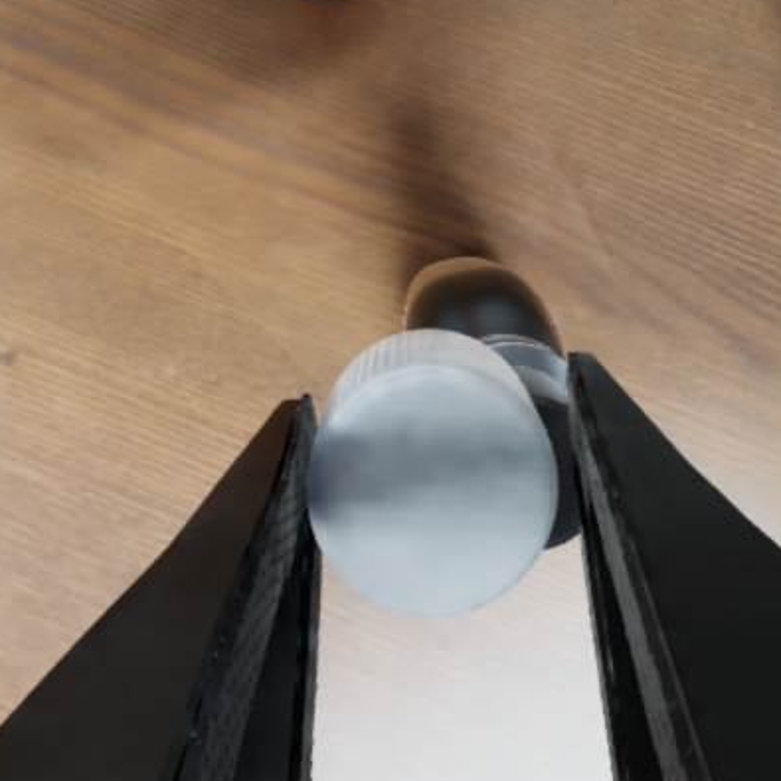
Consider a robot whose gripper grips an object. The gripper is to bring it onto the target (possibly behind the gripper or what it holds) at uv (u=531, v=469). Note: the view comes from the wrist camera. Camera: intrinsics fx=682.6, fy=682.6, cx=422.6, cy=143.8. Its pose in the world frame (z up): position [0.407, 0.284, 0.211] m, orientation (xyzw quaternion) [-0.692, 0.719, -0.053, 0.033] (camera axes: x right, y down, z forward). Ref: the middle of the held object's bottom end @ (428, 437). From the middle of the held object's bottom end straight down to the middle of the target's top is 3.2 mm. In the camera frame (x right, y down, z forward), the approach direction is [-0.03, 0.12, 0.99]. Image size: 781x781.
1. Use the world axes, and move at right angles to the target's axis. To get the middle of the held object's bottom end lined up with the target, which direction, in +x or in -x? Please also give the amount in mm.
5.9 mm -x
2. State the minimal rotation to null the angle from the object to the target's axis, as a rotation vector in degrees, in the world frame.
[0, 5, 0]
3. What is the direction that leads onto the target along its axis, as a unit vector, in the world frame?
[0.00, 0.00, -1.00]
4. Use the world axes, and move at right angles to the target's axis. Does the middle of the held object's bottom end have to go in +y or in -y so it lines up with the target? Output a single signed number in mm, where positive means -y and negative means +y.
14.5
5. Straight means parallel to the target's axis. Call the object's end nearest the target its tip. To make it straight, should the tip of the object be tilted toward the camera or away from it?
The tip should be tilted 4° away from the camera.
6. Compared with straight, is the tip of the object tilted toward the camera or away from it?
The tip is tilted 4° toward the camera.
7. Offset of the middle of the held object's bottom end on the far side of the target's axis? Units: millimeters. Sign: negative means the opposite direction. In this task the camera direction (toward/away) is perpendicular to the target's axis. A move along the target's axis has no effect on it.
-9.8
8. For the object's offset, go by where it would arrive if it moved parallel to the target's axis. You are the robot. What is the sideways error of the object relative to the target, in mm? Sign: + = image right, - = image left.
-12.3 mm
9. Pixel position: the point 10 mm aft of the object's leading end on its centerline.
(431, 468)
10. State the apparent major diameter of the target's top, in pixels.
163
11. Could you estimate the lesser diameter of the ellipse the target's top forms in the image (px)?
152
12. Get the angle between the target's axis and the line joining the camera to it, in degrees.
21
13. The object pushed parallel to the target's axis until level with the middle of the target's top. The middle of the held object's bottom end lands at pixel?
(428, 430)
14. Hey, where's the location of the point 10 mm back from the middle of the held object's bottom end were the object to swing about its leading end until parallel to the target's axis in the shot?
(431, 462)
